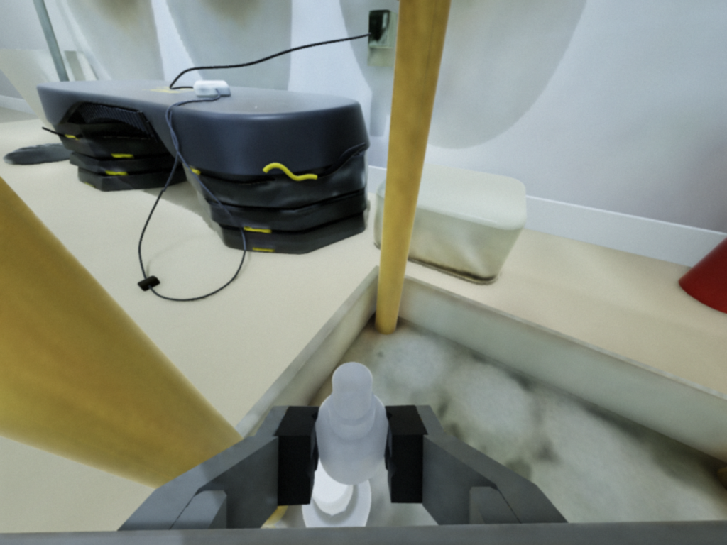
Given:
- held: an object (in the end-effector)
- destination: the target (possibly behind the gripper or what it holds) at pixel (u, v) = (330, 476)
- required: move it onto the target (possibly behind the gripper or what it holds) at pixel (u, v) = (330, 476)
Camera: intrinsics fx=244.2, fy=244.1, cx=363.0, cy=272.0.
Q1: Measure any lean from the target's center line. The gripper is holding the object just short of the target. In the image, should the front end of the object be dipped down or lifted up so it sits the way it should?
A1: up

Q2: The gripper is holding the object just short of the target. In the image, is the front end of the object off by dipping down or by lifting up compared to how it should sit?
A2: down

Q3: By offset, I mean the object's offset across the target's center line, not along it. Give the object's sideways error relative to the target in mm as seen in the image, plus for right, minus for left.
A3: +9.1 mm

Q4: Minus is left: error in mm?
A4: 9.1 mm

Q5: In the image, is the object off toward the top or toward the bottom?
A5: Top

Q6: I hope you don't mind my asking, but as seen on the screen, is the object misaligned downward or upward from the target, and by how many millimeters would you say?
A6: Upward, 3.4 mm
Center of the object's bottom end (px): (351, 443)
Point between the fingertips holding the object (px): (352, 424)
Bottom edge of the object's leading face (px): (350, 485)
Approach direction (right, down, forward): [-0.02, 0.76, 0.66]
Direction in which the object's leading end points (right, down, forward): [-0.03, 0.87, 0.50]
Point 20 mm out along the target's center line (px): (326, 464)

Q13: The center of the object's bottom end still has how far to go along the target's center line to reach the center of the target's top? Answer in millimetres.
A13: Can't tell exactly when looking along the axis: about 30 to 44 mm. A look from the side would help.
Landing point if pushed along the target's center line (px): (352, 466)
